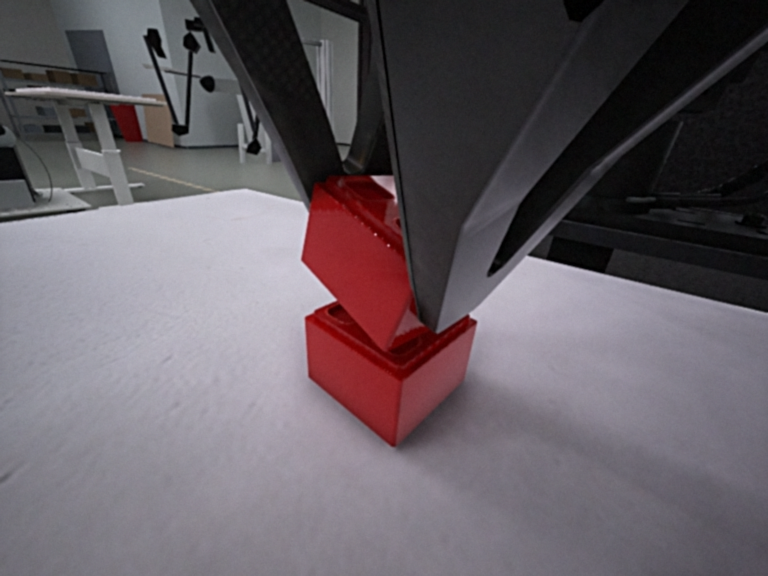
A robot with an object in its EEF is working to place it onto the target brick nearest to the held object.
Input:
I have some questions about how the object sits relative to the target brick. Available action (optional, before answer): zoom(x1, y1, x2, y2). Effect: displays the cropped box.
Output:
zoom(260, 140, 580, 460)
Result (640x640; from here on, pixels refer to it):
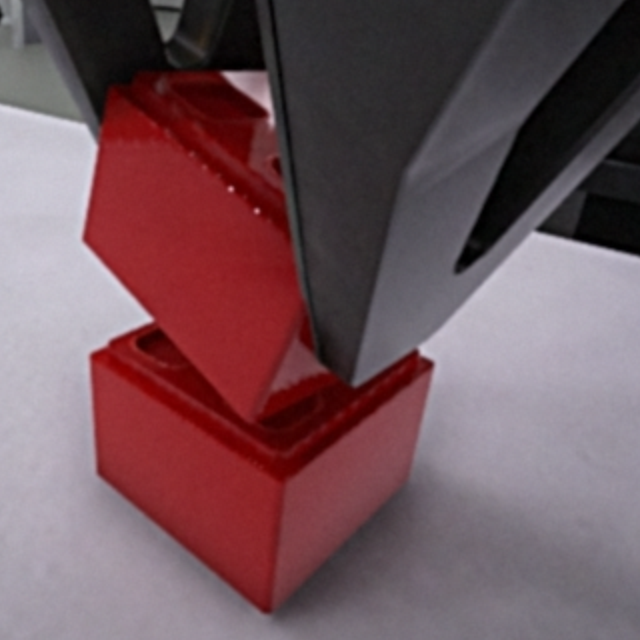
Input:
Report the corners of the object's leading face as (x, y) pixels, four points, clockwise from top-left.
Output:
(78, 238), (265, 202), (426, 336), (248, 427)
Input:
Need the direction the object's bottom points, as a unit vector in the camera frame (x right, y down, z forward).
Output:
[-0.29, 0.76, 0.58]
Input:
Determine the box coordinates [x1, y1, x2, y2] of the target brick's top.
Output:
[99, 273, 427, 457]
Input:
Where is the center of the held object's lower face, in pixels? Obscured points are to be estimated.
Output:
(258, 289)
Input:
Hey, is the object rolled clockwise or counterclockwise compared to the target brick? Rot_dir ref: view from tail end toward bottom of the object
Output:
clockwise
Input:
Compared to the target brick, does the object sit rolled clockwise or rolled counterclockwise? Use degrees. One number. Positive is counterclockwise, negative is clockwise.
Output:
-4
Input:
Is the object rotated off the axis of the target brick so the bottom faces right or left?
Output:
left
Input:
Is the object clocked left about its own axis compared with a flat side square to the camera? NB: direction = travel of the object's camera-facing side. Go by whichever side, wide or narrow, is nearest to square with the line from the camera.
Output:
yes
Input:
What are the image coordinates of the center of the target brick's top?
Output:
(266, 345)
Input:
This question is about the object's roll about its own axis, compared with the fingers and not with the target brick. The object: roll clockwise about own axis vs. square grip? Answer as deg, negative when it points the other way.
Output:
0
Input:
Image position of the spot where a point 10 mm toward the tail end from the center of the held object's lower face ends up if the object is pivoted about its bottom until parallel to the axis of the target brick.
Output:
(264, 210)
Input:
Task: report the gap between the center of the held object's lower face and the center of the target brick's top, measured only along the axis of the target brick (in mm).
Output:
6.7 mm
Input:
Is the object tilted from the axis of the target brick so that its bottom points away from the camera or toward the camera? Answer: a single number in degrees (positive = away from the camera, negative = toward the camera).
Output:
9
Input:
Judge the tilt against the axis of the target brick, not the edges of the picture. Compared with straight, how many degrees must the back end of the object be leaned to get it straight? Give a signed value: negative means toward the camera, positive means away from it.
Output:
+9°
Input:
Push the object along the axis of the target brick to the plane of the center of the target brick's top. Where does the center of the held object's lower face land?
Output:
(255, 337)
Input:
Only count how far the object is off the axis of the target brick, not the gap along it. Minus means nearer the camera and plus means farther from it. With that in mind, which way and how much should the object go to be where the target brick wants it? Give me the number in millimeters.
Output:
-1.6 mm
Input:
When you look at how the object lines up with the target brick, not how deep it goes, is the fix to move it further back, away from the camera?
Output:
No
